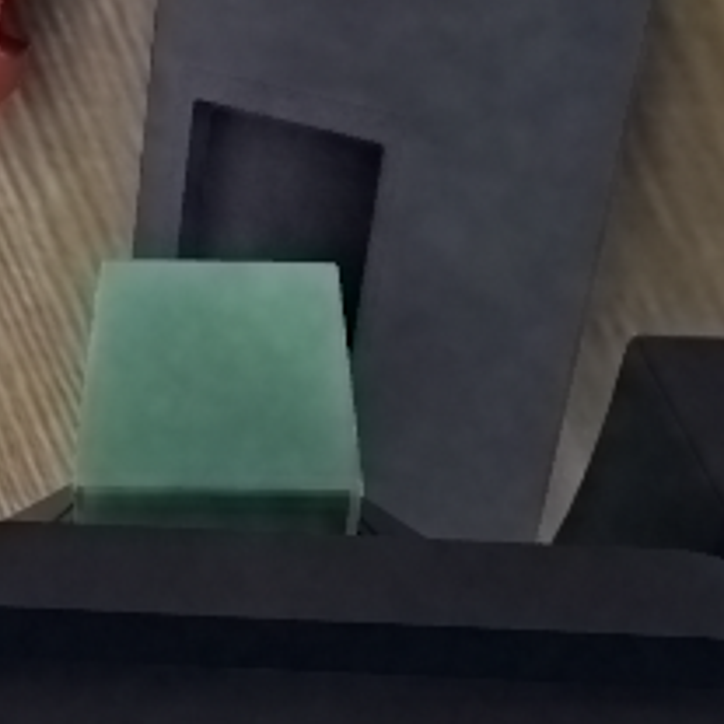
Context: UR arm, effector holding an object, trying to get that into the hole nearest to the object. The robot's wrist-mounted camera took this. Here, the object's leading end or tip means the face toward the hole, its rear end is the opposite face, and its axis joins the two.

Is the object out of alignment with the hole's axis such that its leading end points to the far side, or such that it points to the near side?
Near side
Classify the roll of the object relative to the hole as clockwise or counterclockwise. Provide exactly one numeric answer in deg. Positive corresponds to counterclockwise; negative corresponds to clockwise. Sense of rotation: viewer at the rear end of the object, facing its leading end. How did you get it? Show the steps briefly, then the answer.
Across its leading end, its midline runs from [106, 410] to [322, 413]
Matched to the hole, that would run from [106, 406] to [322, 417]
So it's rolled about 3° counterclockwise
Answer: 3
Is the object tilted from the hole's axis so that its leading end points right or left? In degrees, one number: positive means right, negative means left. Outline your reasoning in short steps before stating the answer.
Leading end at [214, 411]
10 mm back along its center line: [213, 486]
If it were straight, that would be at [192, 469]
The difference has a component of 25.8 px right
At about 7.97 px/mm, that's 25.8 / 7.97 = 3.2 mm
Its rear end leans asin(3.2 / 10) = 19° that way, so its leading end points left
Answer: -19
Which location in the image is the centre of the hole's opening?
[264, 288]
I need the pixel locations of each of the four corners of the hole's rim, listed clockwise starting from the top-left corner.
[193, 97], [384, 144], [332, 470], [159, 414]
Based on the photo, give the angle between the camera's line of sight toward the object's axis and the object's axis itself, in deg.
56°
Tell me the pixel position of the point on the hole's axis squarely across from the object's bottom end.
[214, 421]
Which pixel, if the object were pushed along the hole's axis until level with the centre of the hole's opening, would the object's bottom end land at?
[264, 280]
